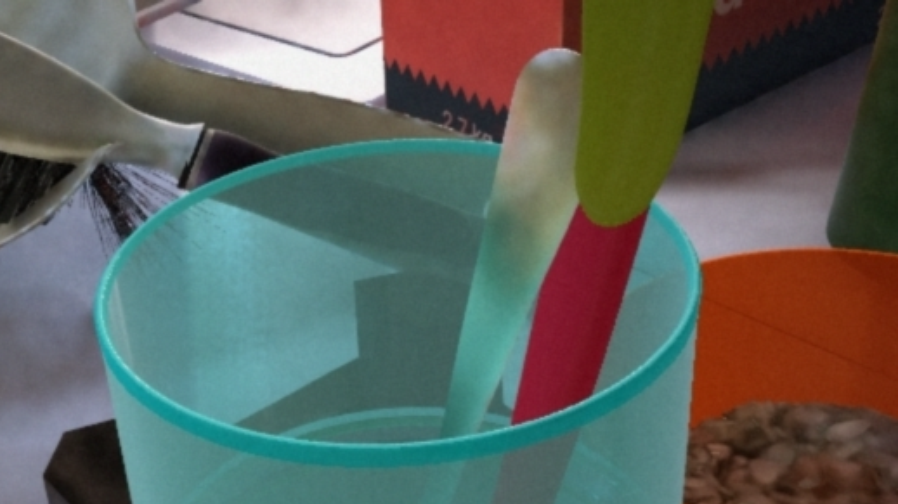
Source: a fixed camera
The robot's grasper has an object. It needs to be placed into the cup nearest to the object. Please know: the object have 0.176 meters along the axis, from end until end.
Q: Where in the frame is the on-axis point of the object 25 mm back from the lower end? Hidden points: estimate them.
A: (650, 49)
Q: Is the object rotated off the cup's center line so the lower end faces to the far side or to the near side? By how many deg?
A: Near side, 9 degrees
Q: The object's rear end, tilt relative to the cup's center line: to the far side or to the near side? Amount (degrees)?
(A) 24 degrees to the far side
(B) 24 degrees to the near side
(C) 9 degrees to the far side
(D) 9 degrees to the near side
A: C
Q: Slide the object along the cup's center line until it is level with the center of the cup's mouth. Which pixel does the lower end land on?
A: (595, 262)
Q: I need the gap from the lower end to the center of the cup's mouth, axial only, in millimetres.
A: 6.0 mm
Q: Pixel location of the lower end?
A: (596, 224)
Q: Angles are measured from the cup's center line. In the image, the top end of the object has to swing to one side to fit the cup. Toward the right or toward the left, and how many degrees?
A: Toward the left, 15°
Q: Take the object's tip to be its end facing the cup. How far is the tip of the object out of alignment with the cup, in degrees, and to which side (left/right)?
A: 15 degrees, left
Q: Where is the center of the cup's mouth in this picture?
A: (390, 270)
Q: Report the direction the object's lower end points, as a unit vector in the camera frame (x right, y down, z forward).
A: [-0.18, 0.88, 0.45]
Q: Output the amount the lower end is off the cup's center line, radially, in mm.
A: 28.8 mm
